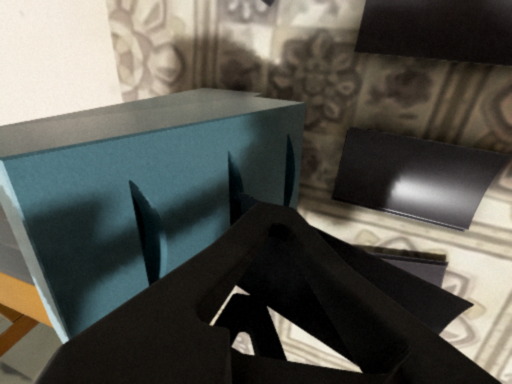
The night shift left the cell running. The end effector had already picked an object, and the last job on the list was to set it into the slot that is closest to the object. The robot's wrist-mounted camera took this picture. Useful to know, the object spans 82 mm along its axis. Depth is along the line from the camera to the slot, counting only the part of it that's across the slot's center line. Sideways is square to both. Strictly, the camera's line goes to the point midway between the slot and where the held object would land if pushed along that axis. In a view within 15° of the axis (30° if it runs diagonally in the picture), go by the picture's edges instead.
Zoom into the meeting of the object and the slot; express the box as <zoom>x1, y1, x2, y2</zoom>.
<zoom>130, 110, 370, 350</zoom>
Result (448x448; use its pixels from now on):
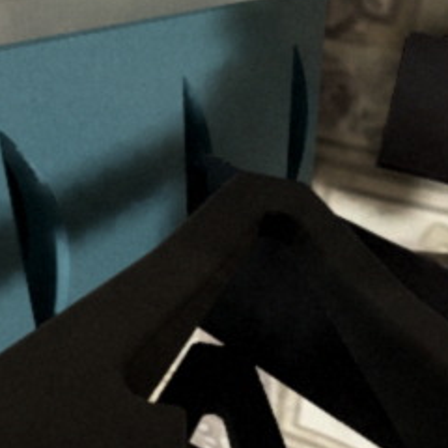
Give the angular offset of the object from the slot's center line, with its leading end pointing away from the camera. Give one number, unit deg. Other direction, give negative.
-12
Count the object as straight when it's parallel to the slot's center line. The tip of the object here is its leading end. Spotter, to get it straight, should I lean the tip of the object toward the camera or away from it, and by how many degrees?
Away from the camera, 12°
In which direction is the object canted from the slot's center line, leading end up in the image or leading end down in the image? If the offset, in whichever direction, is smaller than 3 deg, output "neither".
neither
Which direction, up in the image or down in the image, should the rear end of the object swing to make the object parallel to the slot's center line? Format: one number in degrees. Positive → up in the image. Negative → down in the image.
2
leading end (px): (198, 235)
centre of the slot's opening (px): (200, 176)
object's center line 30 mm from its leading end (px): (308, 297)
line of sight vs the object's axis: 65 deg
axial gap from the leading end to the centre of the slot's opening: 5.6 mm
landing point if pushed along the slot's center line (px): (182, 226)
